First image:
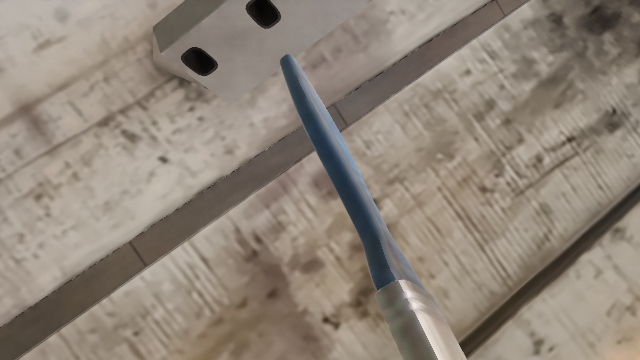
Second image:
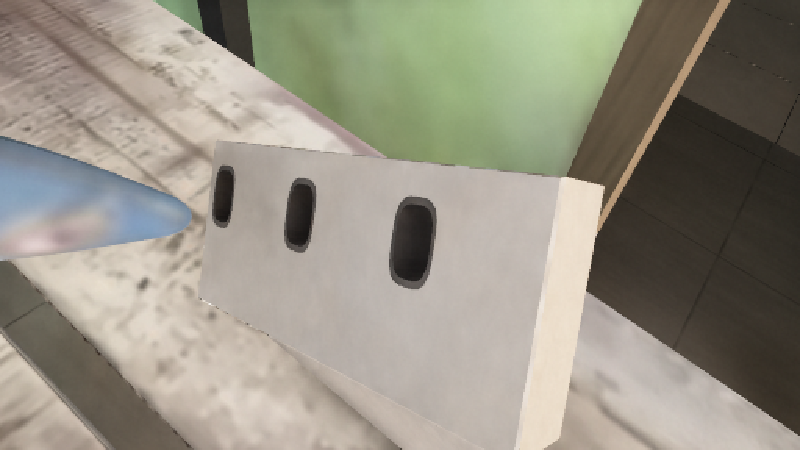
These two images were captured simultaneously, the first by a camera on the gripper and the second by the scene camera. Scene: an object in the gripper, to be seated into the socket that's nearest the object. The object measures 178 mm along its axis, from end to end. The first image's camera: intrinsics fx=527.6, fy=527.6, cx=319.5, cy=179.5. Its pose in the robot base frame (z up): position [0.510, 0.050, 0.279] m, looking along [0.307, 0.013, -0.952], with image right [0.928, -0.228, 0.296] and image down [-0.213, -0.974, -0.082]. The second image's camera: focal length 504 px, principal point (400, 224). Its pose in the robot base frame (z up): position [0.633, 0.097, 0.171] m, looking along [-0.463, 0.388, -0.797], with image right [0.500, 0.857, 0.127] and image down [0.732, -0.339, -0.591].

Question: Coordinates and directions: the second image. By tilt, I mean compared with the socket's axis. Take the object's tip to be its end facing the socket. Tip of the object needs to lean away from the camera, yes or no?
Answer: No
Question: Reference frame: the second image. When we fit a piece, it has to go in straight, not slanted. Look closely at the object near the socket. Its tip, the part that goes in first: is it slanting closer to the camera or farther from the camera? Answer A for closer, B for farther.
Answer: B
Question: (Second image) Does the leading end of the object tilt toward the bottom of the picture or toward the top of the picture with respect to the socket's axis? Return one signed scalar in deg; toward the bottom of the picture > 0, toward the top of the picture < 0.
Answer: 3
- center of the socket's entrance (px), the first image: (263, 12)
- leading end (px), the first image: (285, 57)
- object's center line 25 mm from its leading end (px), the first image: (307, 101)
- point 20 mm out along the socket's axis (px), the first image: (279, 45)
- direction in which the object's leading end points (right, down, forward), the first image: [-0.34, -0.75, 0.57]
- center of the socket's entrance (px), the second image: (299, 215)
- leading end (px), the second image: (189, 217)
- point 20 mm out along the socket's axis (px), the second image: (217, 210)
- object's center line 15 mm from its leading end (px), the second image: (103, 209)
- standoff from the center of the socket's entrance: 25.4 mm
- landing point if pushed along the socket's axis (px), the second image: (298, 222)
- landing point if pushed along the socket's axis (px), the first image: (265, 15)
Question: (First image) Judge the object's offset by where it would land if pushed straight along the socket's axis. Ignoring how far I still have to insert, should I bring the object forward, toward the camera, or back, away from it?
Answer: I should bring it forward.
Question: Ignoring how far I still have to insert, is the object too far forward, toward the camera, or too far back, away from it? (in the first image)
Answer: It's too far back.
